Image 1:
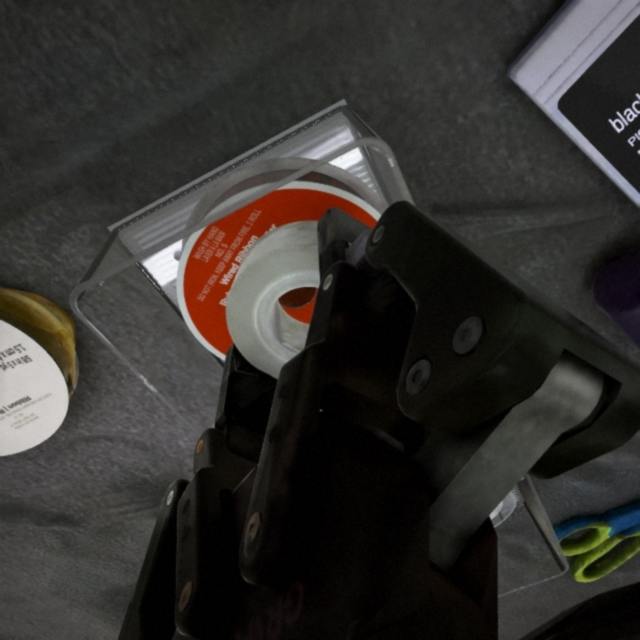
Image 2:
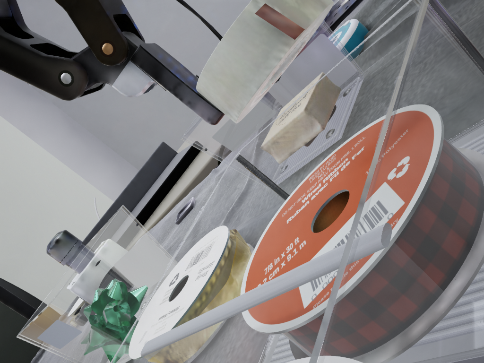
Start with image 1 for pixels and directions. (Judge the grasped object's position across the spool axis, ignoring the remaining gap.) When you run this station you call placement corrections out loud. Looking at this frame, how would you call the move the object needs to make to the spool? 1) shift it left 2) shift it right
1

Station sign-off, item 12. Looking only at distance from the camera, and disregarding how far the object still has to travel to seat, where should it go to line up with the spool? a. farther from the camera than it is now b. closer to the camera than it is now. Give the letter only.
a

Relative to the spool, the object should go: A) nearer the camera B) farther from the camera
B

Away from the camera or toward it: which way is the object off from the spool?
toward

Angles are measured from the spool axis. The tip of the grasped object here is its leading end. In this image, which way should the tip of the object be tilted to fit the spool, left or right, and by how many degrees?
Left, 9 degrees

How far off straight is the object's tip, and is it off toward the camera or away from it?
5°, away from the camera

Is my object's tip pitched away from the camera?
Yes.
